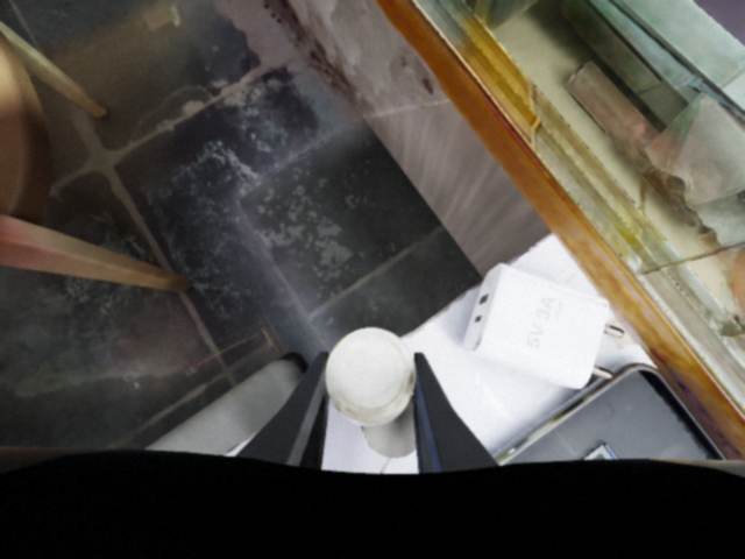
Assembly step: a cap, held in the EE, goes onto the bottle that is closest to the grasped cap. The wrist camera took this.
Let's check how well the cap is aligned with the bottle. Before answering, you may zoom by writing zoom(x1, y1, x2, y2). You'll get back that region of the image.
zoom(250, 240, 510, 500)
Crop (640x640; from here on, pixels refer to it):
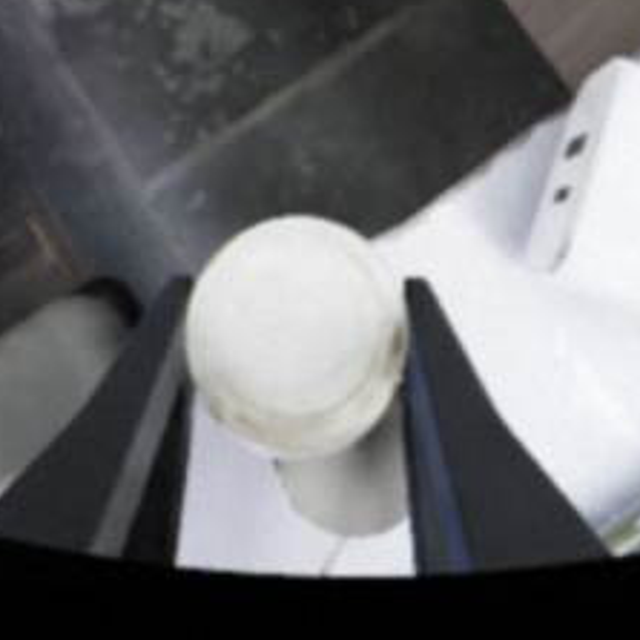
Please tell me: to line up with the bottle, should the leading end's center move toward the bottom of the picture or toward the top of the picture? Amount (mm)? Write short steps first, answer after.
Leading end at (298, 345), bottle at (356, 451)
Gap along the axis ≈ 5.1 mm
Pushed straight on, it lands at (298, 342)
Its miss has a component of 108.8 px toward the top of the picture
Scale that way ≈ 6.79 px/mm
Offset = 108.8 / 6.79 = 16.0 mm
Answer: Down, 16.0 mm
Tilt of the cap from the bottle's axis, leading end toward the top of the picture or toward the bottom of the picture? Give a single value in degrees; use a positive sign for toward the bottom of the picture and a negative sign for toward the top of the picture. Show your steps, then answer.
Leading end at (298, 345)
10 mm back along its center line: (295, 331)
If it were straight, that would be at (296, 350)
The difference has a component of 19.6 px toward the top of the picture
At about 7.38 px/mm, that's 19.6 / 7.38 = 2.7 mm
Its back end leans asin(2.7 / 10) = 16° that way, so its leading end points toward the bottom of the picture
Answer: 16
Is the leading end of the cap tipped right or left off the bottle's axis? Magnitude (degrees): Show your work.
Leading end at (298, 345)
10 mm back along its center line: (295, 331)
If it were straight, that would be at (296, 350)
The difference has a component of 0.9 px left
At about 7.16 px/mm, that's 0.9 / 7.16 = 0.1 mm
Its back end leans asin(0.1 / 10) = 1° that way, so its leading end points right
Answer: Right, 1°
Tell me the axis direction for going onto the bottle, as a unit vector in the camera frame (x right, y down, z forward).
[0.02, 0.18, 0.98]
